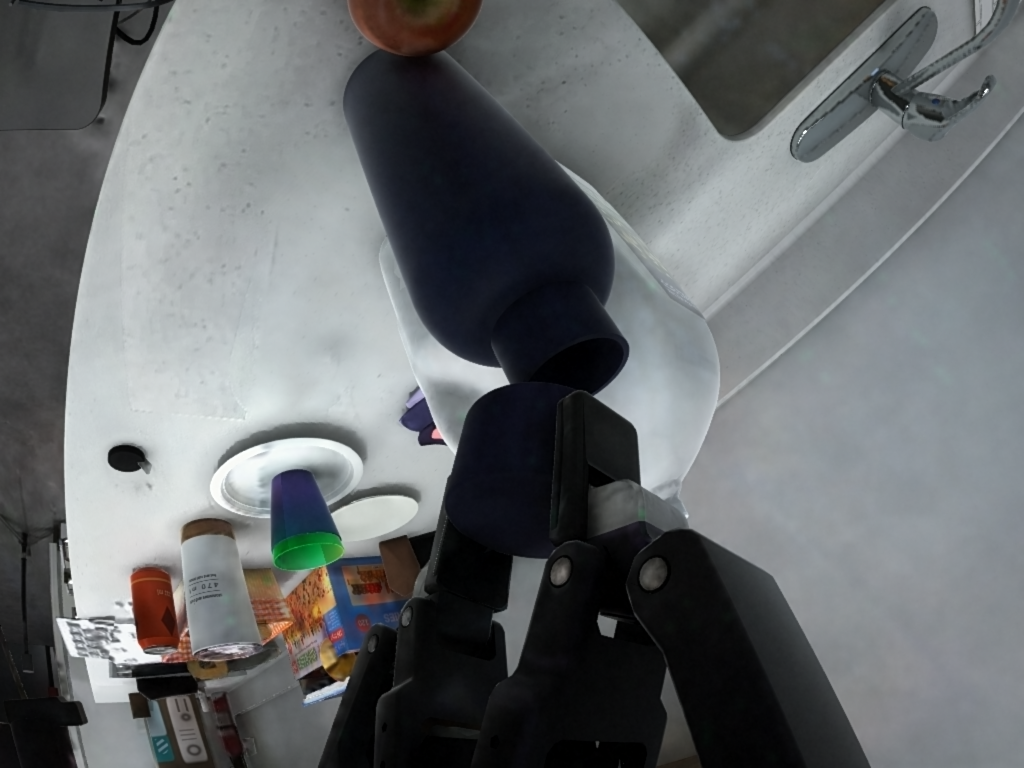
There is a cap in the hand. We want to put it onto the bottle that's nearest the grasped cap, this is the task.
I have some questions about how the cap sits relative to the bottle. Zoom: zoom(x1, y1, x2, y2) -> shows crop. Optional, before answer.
zoom(320, 200, 740, 620)
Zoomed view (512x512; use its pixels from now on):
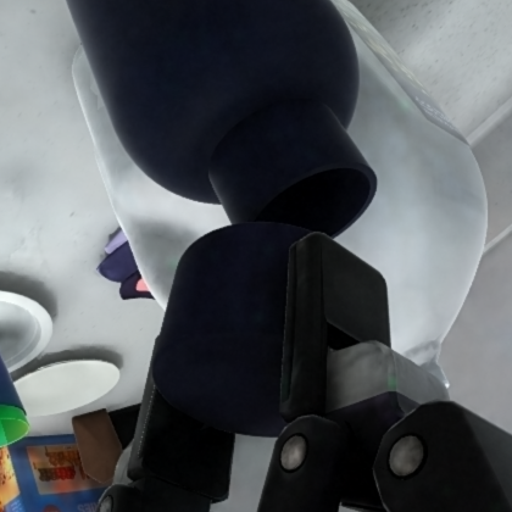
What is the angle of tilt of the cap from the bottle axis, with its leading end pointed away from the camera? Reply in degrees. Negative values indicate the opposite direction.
+22
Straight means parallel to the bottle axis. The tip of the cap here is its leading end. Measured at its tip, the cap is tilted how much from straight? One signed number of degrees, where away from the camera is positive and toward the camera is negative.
+22°
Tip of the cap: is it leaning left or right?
Right.
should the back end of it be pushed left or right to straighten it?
right
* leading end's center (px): (269, 286)
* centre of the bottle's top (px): (311, 214)
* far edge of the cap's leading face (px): (288, 340)
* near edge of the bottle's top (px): (295, 176)
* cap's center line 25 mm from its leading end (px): (257, 382)
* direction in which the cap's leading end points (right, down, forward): [0.13, -0.70, 0.70]
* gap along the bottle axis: 13 mm
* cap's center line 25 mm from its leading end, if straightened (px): (318, 384)
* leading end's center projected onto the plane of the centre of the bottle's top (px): (246, 240)
